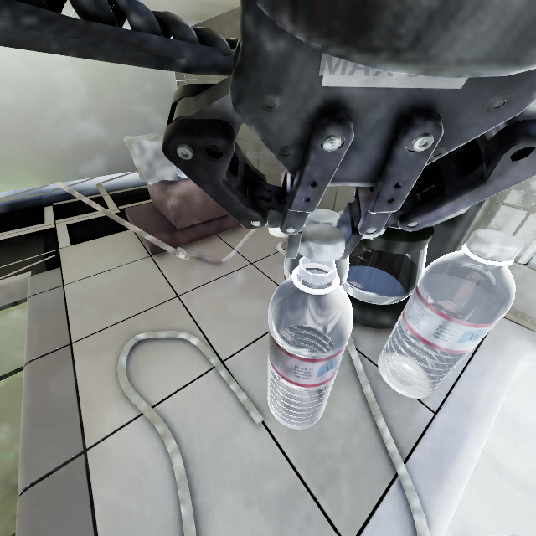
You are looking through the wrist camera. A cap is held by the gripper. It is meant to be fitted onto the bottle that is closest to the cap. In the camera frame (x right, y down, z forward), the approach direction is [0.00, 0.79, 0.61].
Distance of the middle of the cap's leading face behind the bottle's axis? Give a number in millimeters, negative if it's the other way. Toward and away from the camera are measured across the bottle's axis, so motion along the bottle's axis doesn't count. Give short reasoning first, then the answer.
Leading end at (319, 248), bottle at (317, 264)
Gap along the axis ≈ 7.1 mm
Pushed straight on, it lands at (318, 257)
Its miss has a component of 6.2 px away from the viewer
Scale that way ≈ 0.87 px/mm
Offset = 6.2 / 0.87 = 7.1 mm
Answer: 7.1

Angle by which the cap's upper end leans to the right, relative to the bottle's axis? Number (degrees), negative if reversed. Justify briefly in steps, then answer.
Leading end at (319, 248)
10 mm back along its center line: (321, 235)
If it were straight, that would be at (322, 235)
The difference has a component of 0.1 px to the left
At about 1.64 px/mm, that's 0.1 / 1.64 = 0.1 mm
Its upper end leans asin(0.1 / 10) = 1° that way, so its leading end points to the right
Answer: -1

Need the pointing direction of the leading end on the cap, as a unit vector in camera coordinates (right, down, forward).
[0.00, 0.81, 0.59]
